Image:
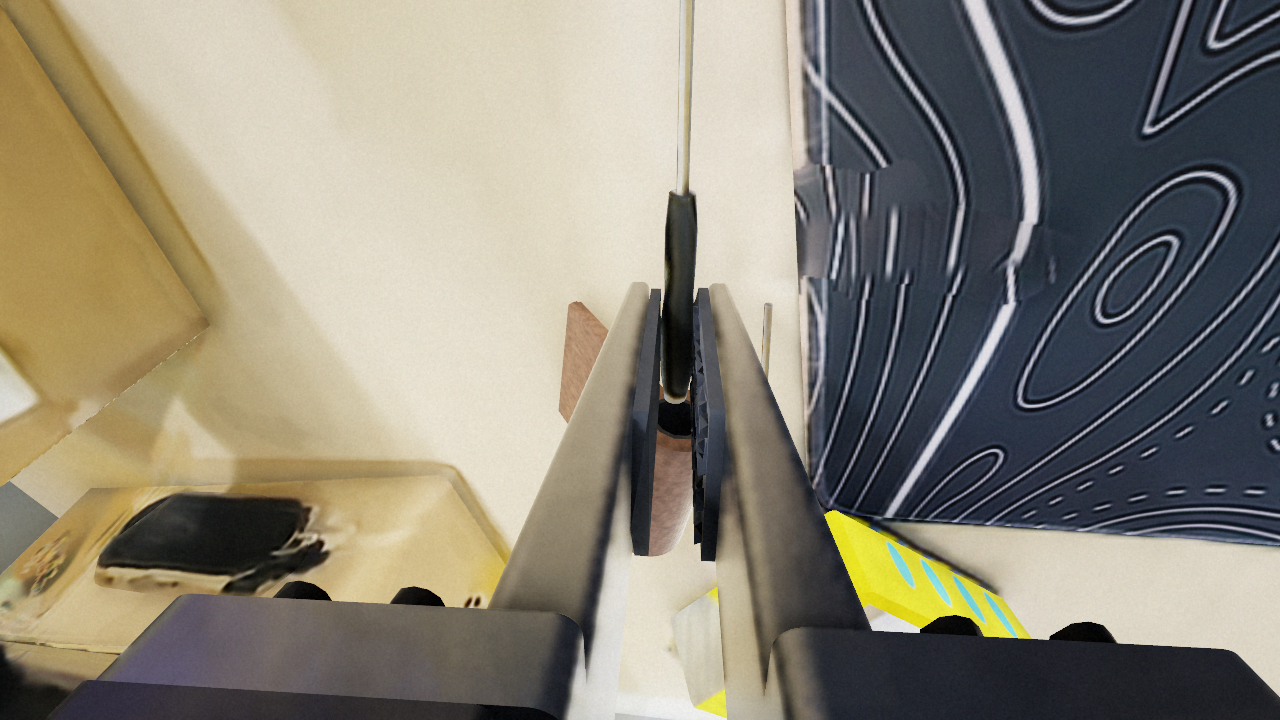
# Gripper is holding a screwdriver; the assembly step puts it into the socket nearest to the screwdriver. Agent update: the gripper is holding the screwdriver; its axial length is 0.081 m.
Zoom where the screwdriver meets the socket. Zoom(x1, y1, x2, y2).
zoom(540, 250, 760, 470)
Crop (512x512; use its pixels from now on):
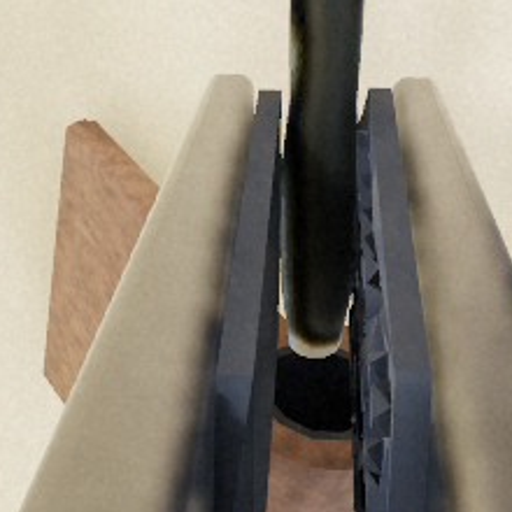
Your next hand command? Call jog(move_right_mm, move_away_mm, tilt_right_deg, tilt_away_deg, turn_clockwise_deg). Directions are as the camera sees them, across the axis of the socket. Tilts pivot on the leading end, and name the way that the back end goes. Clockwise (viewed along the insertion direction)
jog(2.0, 0.1, 10, -1, 0)
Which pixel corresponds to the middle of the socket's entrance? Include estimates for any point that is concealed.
x=321, y=389
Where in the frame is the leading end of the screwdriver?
x=314, y=341
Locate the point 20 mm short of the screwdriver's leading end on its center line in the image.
x=320, y=167
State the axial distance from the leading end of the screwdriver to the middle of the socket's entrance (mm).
6
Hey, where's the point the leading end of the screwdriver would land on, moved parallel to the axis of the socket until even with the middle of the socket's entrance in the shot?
x=302, y=384
